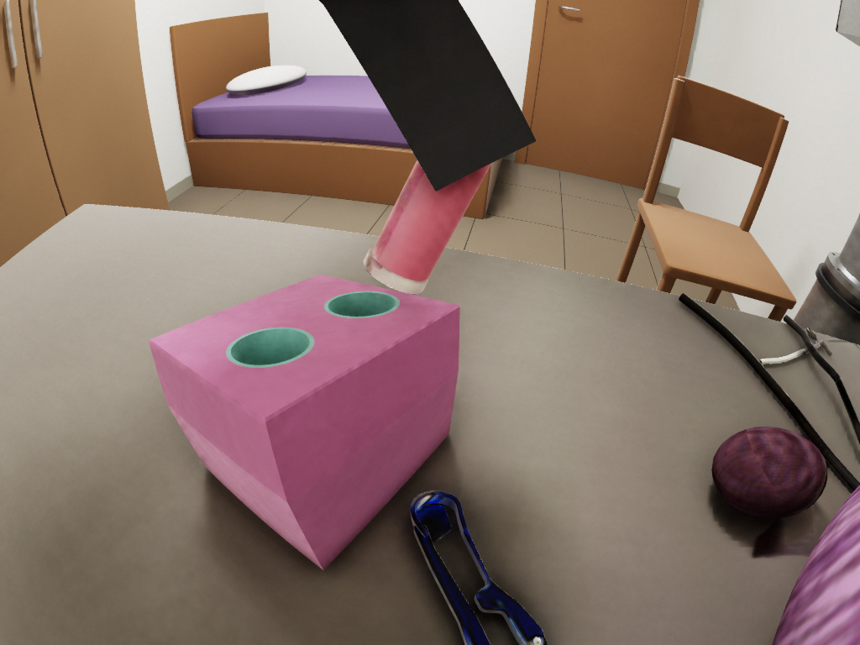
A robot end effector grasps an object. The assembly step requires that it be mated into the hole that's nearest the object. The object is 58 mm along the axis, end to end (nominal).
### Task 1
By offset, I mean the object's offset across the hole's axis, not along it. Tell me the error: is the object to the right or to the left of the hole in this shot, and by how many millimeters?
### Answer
To the right, 10.6 millimeters

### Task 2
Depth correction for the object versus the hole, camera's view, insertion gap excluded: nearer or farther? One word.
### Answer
farther

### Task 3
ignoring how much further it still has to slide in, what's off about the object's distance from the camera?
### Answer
it's too close

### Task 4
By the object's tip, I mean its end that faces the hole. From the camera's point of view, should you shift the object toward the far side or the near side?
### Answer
The far side

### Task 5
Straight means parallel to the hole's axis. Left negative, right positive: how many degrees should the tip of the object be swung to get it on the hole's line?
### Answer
27°

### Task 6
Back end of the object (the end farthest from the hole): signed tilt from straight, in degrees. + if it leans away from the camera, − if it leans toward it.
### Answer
-7°

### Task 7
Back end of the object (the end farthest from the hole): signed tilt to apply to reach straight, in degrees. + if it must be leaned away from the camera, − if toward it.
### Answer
7°
